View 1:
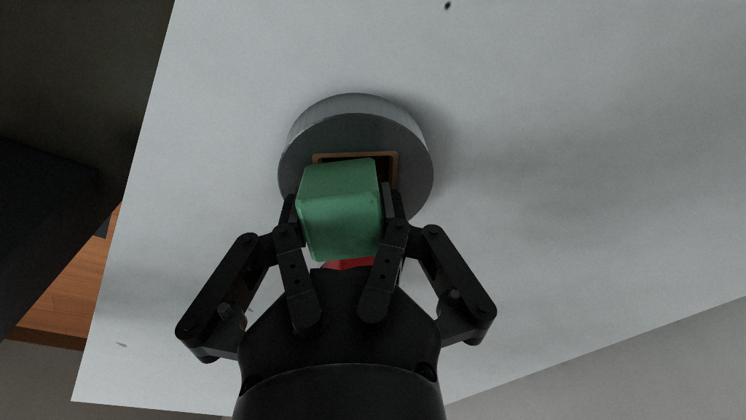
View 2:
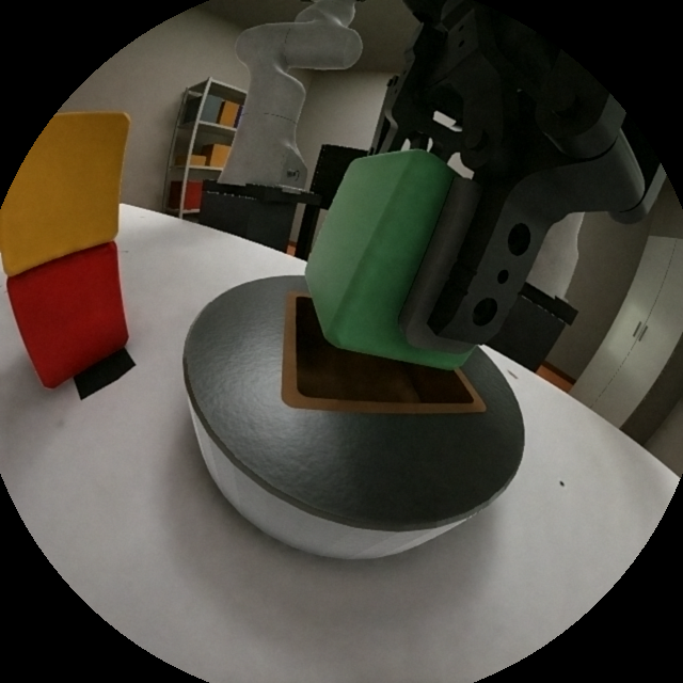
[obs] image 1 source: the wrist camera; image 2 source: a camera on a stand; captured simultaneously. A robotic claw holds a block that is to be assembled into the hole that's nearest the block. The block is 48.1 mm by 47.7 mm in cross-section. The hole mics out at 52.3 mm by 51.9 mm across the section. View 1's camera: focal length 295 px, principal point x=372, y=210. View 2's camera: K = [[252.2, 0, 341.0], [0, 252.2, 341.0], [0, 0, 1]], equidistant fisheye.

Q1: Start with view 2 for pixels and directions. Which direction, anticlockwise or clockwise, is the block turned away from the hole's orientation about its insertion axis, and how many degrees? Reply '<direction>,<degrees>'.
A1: anticlockwise,5.3

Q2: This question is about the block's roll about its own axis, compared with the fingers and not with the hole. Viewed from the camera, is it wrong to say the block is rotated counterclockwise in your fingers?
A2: No

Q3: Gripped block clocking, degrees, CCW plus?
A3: +5.7°

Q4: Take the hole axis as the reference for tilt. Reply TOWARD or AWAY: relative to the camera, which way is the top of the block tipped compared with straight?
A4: AWAY

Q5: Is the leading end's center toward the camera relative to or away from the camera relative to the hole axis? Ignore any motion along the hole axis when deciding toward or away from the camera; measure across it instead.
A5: away

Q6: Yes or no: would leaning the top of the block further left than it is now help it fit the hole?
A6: yes

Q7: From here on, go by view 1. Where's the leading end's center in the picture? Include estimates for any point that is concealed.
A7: x=345, y=189

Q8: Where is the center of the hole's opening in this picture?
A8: x=356, y=186

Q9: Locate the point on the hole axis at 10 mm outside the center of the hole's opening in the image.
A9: x=357, y=195

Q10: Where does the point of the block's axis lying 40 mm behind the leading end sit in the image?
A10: x=343, y=223

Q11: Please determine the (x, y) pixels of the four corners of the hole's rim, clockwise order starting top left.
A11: x=316, y=158, x=393, y=155, x=390, y=211, x=325, y=213

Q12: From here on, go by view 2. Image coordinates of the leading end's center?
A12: x=375, y=319

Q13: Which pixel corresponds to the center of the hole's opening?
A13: x=377, y=342

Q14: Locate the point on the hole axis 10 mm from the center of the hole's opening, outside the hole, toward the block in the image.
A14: x=388, y=315

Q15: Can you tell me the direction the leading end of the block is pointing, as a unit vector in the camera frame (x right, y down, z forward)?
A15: [-0.40, 0.79, 0.47]

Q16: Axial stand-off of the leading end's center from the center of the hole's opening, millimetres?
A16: 3.7 mm

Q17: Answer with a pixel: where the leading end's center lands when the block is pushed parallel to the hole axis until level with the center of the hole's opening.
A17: x=372, y=328

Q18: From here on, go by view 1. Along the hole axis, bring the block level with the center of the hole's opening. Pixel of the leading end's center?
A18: x=345, y=186

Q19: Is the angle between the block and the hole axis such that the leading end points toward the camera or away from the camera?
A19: away
